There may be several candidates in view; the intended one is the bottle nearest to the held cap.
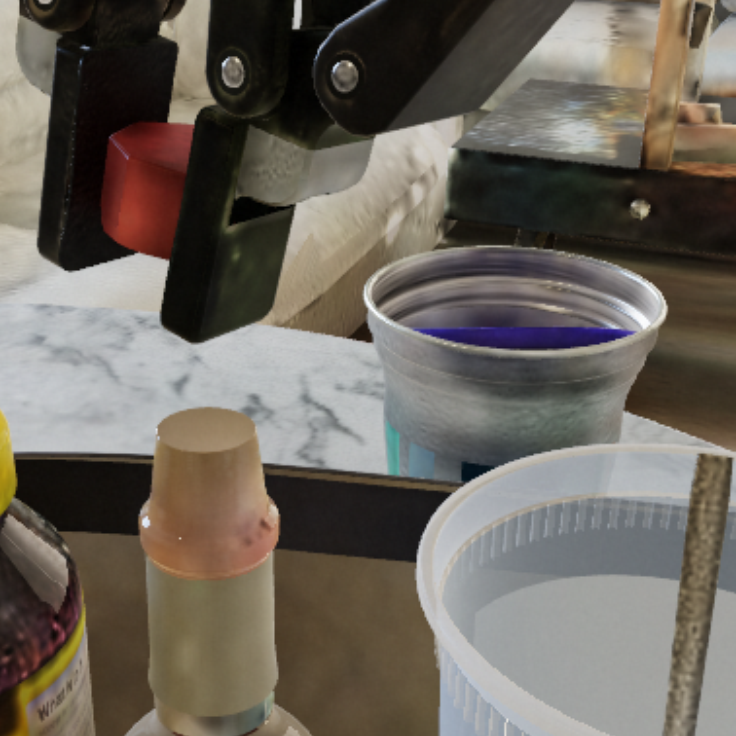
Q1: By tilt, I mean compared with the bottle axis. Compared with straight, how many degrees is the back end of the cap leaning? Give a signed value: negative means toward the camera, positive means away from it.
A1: -4°
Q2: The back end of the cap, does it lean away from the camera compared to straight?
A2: No
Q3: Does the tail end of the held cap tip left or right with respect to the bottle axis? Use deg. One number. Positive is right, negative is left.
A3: 11
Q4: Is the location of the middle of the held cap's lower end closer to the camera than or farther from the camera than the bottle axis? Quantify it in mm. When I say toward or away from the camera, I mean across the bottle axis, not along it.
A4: 0 mm
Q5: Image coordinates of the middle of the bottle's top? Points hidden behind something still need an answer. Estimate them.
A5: (206, 428)
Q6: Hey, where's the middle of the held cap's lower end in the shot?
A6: (174, 231)
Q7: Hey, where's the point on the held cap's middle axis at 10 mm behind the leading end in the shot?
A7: (183, 174)
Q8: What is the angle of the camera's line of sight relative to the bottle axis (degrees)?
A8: 63°
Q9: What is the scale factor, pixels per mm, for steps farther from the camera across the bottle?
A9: 2.5
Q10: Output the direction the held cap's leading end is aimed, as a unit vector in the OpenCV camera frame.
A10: [-0.19, 0.83, 0.52]
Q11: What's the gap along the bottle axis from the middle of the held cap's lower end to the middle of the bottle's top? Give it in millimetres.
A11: 37 mm
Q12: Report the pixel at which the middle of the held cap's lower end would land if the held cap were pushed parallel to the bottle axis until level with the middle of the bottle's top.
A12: (182, 429)
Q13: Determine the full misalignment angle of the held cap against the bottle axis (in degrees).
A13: 11°
